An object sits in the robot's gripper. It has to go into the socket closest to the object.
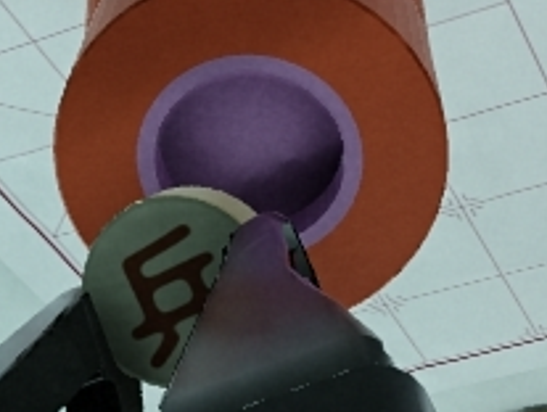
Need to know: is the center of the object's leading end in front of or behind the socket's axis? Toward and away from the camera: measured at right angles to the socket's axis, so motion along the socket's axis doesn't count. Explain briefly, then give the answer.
Leading end at (194, 278), socket at (249, 160)
Gap along the axis ≈ 21.0 mm
Pushed straight in, it lands at (204, 208)
Its miss has a component of 52.6 px away from the viewer
Scale that way ≈ 6.23 px/mm
Offset = 52.6 / 6.23 = 8.4 mm
Answer: behind
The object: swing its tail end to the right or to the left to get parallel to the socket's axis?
right
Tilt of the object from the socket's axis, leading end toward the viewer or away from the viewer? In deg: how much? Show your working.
Leading end at (194, 278)
10 mm back along its center line: (179, 289)
If it were straight, that would be at (189, 316)
The difference has a component of 22.1 px toward the viewer
At about 6.88 px/mm, that's 22.1 / 6.88 = 3.2 mm
Its tail end leans asin(3.2 / 10) = 19° that way, so its leading end points away from the viewer
Answer: away, 19 degrees
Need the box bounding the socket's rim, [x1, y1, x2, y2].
[154, 71, 344, 245]
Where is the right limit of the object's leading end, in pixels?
(286, 291)
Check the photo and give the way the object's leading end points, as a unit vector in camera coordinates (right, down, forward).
[0.20, 0.00, 0.98]
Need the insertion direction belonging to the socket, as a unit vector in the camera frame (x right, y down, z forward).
[0.07, -0.35, 0.94]
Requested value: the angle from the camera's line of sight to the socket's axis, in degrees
25 degrees
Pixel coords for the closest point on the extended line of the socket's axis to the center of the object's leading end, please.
(243, 226)
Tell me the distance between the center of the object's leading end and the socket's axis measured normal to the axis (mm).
10.1 mm
